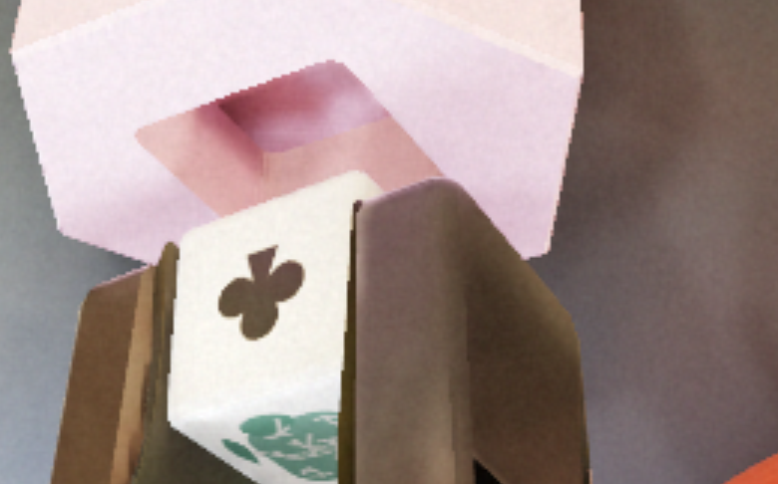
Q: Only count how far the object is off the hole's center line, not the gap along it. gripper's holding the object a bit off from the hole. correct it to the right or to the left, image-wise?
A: to the left
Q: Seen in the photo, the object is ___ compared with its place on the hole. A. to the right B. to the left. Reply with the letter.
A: A
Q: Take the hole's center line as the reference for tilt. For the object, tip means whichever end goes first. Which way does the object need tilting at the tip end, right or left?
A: Right
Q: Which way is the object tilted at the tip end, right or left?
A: Left
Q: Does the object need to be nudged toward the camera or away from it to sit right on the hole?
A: Toward it
